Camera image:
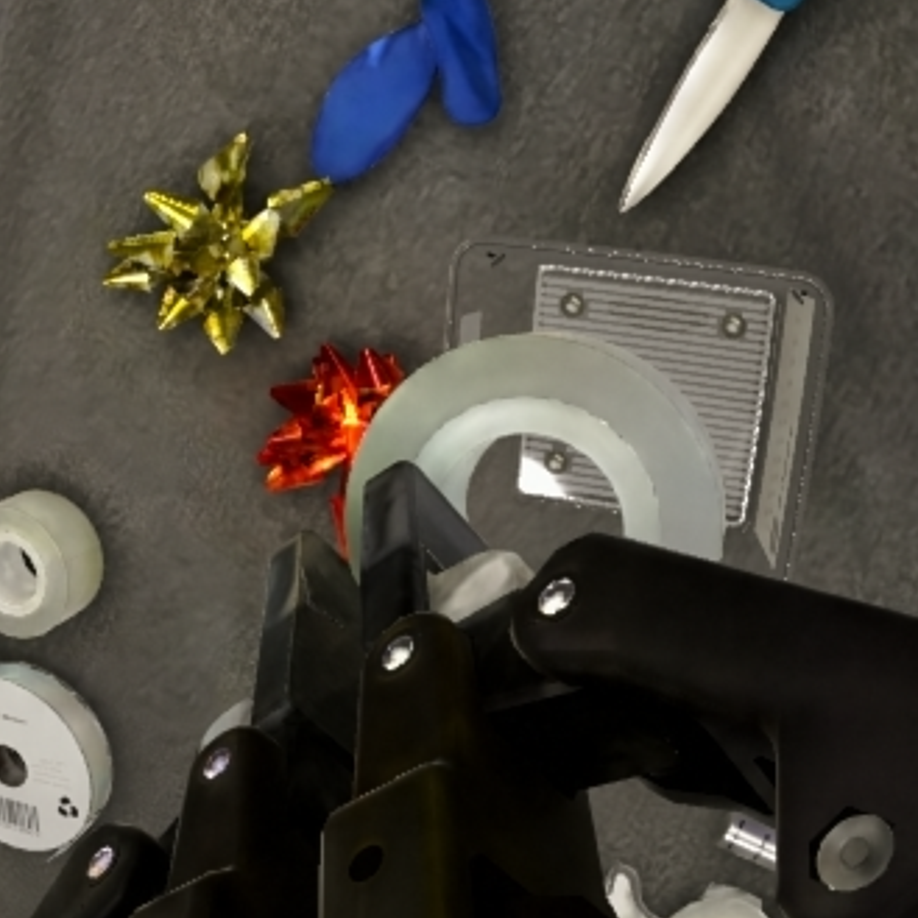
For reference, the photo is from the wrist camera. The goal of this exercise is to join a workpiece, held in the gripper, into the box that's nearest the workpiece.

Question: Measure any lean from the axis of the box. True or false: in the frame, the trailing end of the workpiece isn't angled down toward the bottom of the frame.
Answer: True
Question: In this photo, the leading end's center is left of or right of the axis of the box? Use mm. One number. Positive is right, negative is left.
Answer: 0.4
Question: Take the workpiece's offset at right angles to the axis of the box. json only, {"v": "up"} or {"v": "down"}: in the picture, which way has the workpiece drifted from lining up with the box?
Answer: {"v": "up"}
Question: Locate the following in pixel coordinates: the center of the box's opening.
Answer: [621, 445]
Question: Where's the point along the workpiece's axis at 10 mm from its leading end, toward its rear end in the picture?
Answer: [539, 519]
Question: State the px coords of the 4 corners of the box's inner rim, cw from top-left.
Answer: [458, 241], [828, 285], [770, 645], [428, 587]
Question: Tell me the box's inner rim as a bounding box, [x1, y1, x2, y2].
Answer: [428, 241, 828, 645]
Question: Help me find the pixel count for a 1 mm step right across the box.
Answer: 3.8
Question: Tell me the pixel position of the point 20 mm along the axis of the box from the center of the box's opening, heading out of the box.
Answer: [613, 462]
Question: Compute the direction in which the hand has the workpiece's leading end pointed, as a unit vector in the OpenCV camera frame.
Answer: [0.37, -0.13, 0.92]
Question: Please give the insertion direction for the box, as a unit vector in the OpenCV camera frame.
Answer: [0.36, -0.22, 0.91]
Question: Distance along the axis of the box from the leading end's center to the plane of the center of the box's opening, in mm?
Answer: Unclear when looking along the axis: about 103 to 134 mm. A side view would help.
